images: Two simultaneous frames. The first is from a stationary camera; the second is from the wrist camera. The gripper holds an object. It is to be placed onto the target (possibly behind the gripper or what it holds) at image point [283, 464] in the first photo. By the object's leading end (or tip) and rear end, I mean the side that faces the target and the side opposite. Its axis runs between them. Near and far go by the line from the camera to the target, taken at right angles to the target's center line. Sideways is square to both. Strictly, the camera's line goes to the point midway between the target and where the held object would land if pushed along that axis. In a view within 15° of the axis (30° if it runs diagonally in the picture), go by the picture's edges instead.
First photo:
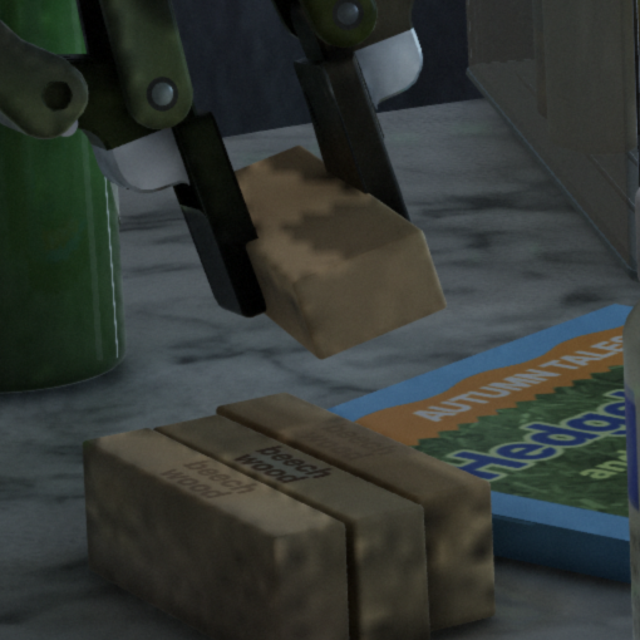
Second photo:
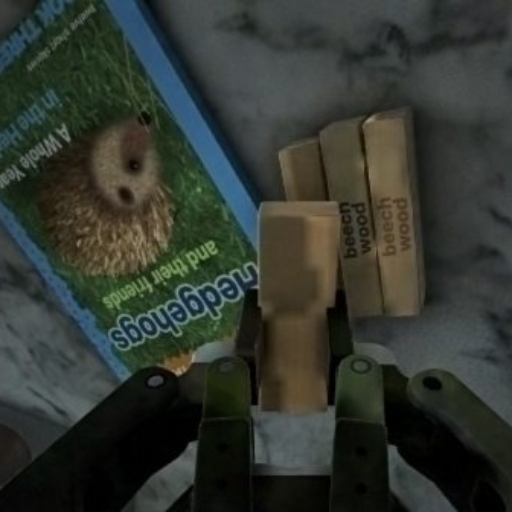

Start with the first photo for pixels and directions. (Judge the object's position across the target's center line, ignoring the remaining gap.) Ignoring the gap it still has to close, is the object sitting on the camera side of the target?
No
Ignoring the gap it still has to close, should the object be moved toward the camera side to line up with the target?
Yes
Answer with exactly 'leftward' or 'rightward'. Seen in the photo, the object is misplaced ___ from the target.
rightward
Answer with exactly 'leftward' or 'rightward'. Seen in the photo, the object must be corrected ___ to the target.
leftward
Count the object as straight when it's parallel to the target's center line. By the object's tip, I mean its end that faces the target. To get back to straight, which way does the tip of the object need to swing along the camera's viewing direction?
Toward the camera
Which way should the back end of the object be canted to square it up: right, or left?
It should be canted right.
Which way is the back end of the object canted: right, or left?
It's canted left.
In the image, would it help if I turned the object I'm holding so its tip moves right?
No
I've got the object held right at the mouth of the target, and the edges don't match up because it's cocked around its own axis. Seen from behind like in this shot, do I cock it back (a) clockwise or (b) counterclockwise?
b
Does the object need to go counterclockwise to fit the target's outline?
Yes
